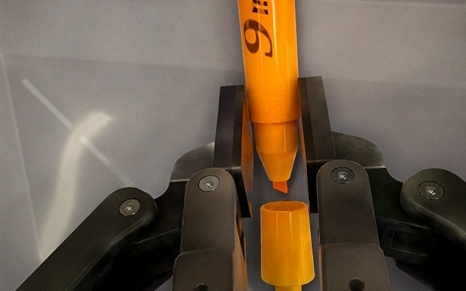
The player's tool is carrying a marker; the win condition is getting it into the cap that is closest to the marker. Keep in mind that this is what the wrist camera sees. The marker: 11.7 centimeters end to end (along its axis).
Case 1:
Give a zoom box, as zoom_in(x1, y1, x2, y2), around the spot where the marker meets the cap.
zoom_in(220, 80, 360, 220)
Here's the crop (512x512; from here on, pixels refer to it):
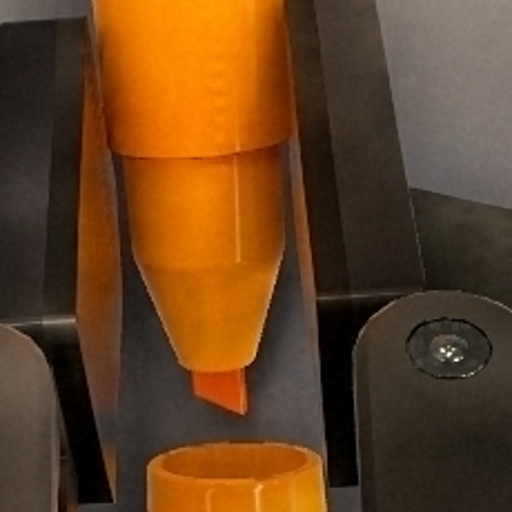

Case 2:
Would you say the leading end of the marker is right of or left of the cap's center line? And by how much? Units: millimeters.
0.4 mm left

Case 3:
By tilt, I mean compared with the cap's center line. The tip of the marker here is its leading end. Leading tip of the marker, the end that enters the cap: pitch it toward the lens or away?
Toward the lens

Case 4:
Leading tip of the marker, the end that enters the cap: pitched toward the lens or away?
Away

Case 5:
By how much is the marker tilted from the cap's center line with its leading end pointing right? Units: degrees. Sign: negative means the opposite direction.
1

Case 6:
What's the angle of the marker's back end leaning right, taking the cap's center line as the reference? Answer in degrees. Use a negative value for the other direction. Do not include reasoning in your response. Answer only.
-1
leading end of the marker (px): (227, 411)
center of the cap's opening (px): (234, 460)
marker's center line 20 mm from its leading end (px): (211, 205)
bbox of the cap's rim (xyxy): [160, 444, 307, 479]
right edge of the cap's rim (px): (309, 457)
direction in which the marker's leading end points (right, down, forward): [0.10, 0.96, 0.25]
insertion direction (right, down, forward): [0.06, 0.99, 0.10]
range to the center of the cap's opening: 15.4 cm
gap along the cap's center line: 4.2 mm
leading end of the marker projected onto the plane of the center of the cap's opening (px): (229, 456)
